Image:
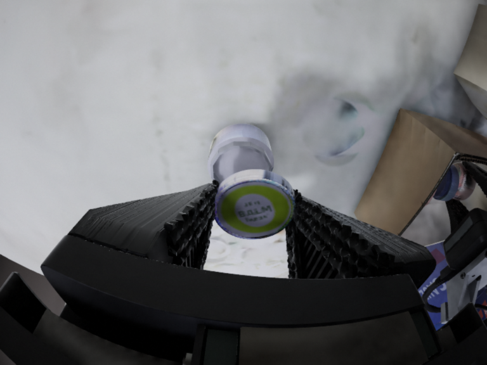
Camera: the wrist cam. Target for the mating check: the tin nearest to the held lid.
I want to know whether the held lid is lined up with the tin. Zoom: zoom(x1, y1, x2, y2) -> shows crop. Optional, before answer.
zoom(160, 90, 320, 250)
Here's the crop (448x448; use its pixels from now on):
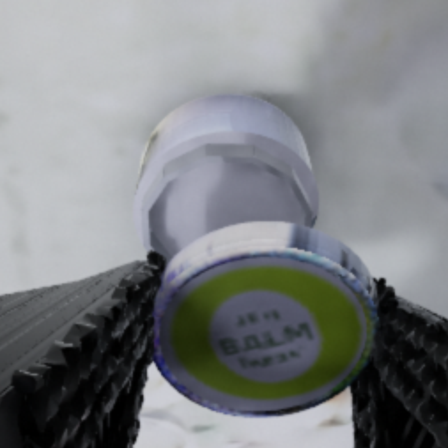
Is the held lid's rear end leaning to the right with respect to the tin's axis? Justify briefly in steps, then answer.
Leading end at [263, 318]
10 mm back along its center line: [262, 357]
If it were straight, that would be at [267, 361]
The difference has a component of 5.0 px to the left
At about 5.94 px/mm, that's 5.0 / 5.94 = 0.8 mm
Its rear end leans asin(0.8 / 10) = 5° that way, so its leading end points to the right
Answer: no
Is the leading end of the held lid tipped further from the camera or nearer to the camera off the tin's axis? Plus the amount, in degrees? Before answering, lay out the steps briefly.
If it were straight, the held lid would be seen about 47° from end-on
It's seen about 40° from end-on
Its rear end leans 47 - 40 = 7° nearer to the camera, so its leading end points further from the camera
Answer: further, 7°
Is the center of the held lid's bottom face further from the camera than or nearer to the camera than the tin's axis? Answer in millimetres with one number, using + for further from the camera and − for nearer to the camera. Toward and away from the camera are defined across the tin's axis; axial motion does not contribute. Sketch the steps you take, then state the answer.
Leading end at [263, 318], tin at [226, 229]
Gap along the axis ≈ 21.7 mm
Pushed straight on, it lands at [255, 242]
Its miss has a component of 15.4 px further from the camera
Scale that way ≈ 3.79 px/mm
Offset = 15.4 / 3.79 = 4.1 mm
Answer: 4.1
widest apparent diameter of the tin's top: 172 px
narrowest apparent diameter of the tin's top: 135 px
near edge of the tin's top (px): [219, 154]
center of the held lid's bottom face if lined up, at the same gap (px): [230, 305]
